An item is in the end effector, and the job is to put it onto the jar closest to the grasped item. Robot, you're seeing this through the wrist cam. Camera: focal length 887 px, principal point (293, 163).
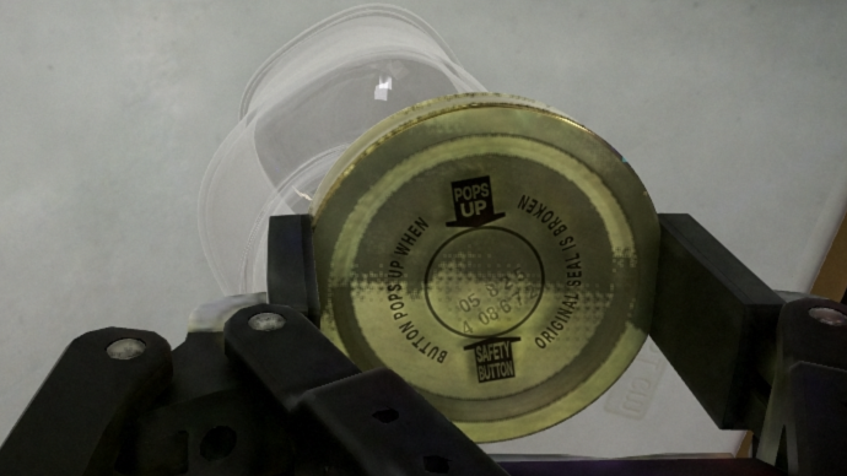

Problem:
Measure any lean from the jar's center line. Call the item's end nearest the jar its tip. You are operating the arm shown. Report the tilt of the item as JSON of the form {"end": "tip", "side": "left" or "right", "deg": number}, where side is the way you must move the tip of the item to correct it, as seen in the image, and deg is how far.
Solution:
{"end": "tip", "side": "right", "deg": 3}
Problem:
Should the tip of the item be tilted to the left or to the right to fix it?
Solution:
The tip should be tilted to the right.
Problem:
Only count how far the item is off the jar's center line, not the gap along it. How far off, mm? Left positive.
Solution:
-16.5 mm
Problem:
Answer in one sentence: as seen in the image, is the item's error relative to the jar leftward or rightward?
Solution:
Its error is rightward.
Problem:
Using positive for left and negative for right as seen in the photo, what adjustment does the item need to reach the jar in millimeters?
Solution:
+16.5 mm
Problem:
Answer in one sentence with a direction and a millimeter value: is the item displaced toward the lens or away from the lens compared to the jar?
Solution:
It is displaced 5.5 mm toward the lens.
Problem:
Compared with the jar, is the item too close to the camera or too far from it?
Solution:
Too close
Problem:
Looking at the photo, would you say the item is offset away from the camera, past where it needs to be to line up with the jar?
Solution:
No
